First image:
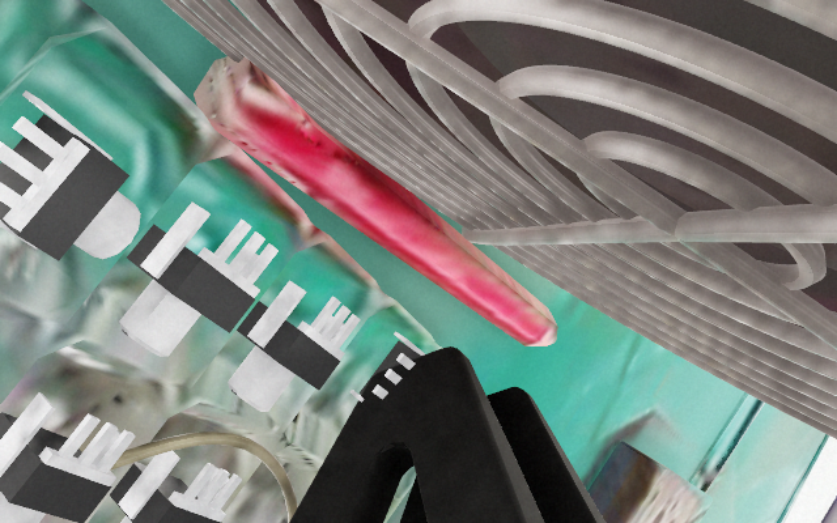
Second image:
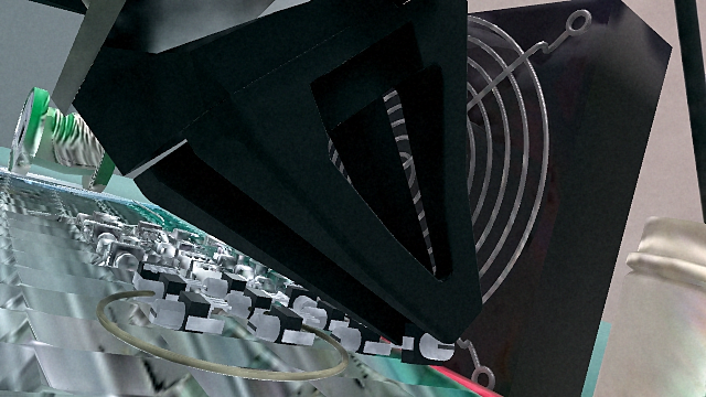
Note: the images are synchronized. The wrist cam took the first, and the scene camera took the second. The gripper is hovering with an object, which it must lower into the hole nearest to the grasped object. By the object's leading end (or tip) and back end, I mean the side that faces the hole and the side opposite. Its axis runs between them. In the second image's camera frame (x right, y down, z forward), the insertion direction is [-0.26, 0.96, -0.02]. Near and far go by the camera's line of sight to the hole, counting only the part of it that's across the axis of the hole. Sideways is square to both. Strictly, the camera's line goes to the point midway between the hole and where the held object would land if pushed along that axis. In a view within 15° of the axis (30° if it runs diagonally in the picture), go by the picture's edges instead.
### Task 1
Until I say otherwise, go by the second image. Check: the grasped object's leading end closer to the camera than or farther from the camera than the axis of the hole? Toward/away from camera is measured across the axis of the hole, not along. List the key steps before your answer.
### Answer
The second image: leading end at (421, 364), hole at (409, 372)
The first image: leading end at (388, 373), hole at (365, 386)
Let g be the gap along the axis, d the offset away from the second image's camera, and s the offset to the right in the second image
s ≈ 2.4 mm
In the second image it looks 2.7 mm out along the axis: 0.97 g + 0.22 d = 2.7
In the first image it looks -3.4 mm across the axis (down is positive): -0.66 d - 0.75 s = -3.4
Solving: g = 2.2 mm, d = 2.4 mm
=> farther
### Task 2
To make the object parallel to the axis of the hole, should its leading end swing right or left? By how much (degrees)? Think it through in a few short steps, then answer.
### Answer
Leading end at (421, 364)
10 mm back along its center line: (424, 323)
If it were straight, that would be at (432, 325)
The difference has a component of 7.8 px left
At about 4.05 px/mm, that's 7.8 / 4.05 = 1.9 mm
Its back end leans asin(1.9 / 10) = 11° that way, so its leading end points right
=> left, 11°
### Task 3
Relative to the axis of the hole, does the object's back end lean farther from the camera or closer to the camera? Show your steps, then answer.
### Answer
Leading end at (421, 364)
10 mm back along its center line: (424, 323)
If it were straight, that would be at (432, 325)
The difference has a component of 1.0 px farther from the camera
At about 0.58 px/mm, that's 1.0 / 0.58 = 1.7 mm
Its back end leans asin(1.7 / 10) = 10° that way, so its leading end points closer to the camera
=> farther
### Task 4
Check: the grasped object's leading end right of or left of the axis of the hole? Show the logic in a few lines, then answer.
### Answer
Leading end at (421, 364), hole at (409, 372)
Gap along the axis ≈ 2.2 mm
Pushed straight in, it lands at (419, 372)
Its miss has a component of 9.8 px right
Scale that way ≈ 4.11 px/mm
Offset = 9.8 / 4.11 = 2.4 mm
=> right
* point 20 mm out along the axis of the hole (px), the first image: (465, 459)
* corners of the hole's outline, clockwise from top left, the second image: (351, 354), (423, 363), (468, 390), (392, 382)
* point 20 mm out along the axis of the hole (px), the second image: (430, 293)
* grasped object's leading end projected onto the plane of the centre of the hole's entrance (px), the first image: (378, 366)
